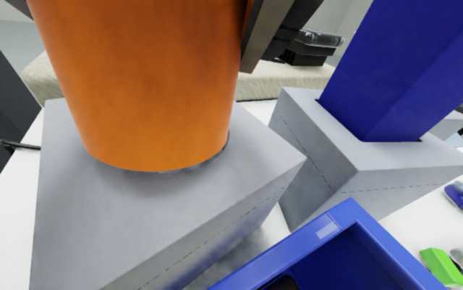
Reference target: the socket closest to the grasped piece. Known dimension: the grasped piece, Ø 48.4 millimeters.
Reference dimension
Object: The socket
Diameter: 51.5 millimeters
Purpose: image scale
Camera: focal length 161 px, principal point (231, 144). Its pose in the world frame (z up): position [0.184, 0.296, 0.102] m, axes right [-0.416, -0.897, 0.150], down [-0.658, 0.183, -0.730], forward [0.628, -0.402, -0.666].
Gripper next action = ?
Tilt the grasped piece's top 4 deg to the left and 8 deg toward the viewer, pivoting on its bottom. Move the grasped piece 3.8 mm to the right and 11.0 mm away from the viewer. Then guide it straight in.
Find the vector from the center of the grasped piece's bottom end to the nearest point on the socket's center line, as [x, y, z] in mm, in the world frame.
[10.6, -4.9, 0.0]
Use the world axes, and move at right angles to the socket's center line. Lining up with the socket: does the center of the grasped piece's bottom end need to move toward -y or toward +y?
-y
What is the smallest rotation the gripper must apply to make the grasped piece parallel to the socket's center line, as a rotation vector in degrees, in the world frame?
[-5, -8, 0]
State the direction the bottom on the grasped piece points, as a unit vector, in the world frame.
[-0.14, 0.08, -0.99]
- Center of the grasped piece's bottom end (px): (165, 129)
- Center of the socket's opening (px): (174, 128)
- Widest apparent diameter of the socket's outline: 121 px
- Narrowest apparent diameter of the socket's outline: 71 px
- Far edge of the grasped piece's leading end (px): (163, 105)
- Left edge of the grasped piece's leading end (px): (86, 131)
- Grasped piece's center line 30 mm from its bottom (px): (159, 37)
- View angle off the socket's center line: 53 deg
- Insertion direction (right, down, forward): [-0.15, 0.73, 0.67]
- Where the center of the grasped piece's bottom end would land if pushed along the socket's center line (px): (167, 144)
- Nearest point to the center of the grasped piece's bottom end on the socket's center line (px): (173, 113)
